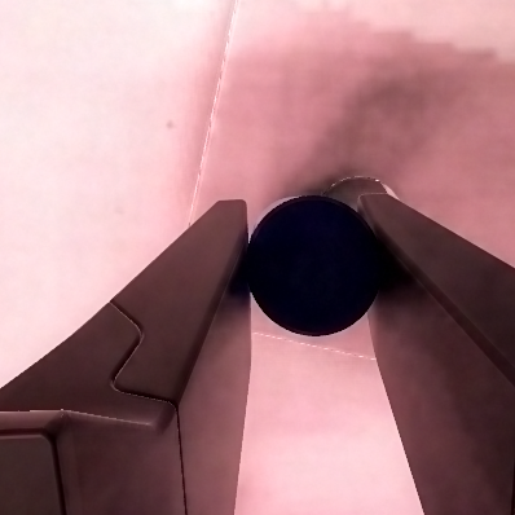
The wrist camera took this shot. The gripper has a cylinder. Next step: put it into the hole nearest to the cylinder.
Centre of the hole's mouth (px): (359, 222)
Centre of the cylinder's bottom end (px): (295, 241)
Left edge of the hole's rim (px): (314, 222)
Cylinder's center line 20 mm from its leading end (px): (300, 248)
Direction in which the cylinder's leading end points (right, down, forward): [0.02, 0.18, 0.98]

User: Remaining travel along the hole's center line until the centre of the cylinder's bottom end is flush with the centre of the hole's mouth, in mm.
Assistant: Unclear from nearly end-on: roughly 3 to 18 mm. A look from the side would settle it.
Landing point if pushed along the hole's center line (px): (294, 237)

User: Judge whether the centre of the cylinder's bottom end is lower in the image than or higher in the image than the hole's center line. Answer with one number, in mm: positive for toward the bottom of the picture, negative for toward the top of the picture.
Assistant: 2.8

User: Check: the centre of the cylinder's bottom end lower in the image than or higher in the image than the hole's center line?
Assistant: Lower

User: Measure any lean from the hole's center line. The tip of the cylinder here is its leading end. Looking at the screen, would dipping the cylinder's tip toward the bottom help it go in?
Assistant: No

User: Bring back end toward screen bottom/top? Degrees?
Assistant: Toward screen bottom, 8.0°

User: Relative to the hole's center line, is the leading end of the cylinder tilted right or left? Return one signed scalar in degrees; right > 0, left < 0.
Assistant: 0.5
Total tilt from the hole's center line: 8.0°
